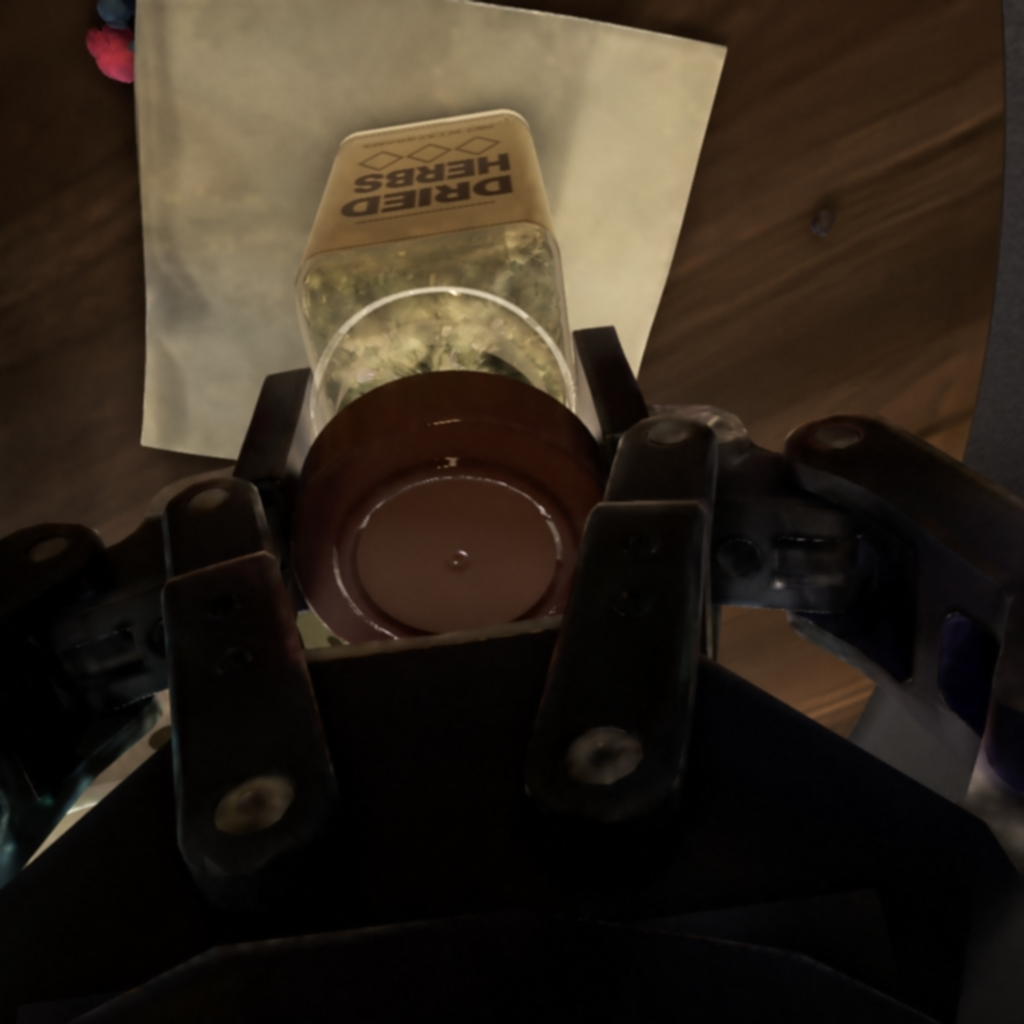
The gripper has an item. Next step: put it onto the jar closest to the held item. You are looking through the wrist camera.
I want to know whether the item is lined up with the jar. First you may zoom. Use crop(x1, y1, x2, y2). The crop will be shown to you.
crop(150, 120, 760, 730)
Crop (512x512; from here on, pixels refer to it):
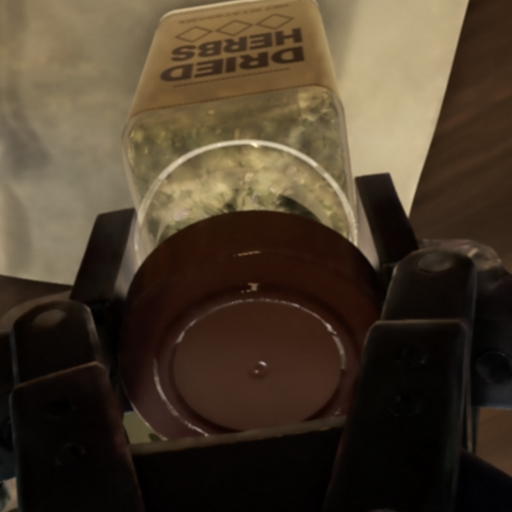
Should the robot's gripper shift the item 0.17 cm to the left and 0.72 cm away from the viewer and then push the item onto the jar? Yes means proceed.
No. That move goes the wrong way. Swing the item's rear end 2° toward the viewer, pivoting on its leading end. Shift the item 0.17 cm to the left and 0.72 cm toward the viewer. Then slide it straight on.
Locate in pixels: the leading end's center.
(256, 324)
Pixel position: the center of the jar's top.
(246, 273)
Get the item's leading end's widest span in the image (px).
263 px
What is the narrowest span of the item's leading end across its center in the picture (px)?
211 px
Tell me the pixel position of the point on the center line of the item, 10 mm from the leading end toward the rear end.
(257, 360)
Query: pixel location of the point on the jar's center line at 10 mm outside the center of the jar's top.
(246, 304)
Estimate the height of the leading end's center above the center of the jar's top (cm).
0.50 cm
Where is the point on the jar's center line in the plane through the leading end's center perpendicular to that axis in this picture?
(246, 288)
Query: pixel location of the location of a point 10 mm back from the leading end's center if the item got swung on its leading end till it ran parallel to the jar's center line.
(257, 358)
